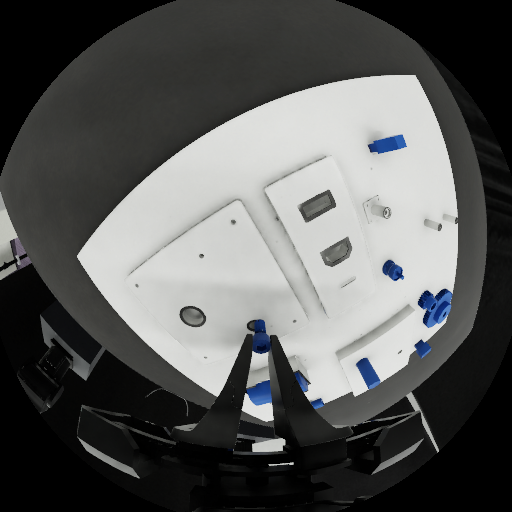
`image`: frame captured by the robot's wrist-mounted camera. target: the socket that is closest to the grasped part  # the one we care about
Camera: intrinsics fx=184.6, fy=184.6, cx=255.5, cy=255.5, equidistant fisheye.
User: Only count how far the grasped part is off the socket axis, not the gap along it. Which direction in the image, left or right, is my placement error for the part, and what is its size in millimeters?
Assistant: Right, 4 mm
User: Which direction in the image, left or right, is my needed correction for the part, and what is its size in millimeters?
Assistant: Left, 4 mm
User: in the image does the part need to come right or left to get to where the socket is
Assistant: left
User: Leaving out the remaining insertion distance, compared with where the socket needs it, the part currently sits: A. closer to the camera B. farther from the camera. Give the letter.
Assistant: A
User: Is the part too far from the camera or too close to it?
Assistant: Too close to the camera, by 3 mm.
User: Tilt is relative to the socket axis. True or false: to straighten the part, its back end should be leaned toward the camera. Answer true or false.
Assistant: false
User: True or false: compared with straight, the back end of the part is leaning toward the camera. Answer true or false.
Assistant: true
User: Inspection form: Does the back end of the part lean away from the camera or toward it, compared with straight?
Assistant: The back end leans 8° toward the camera.
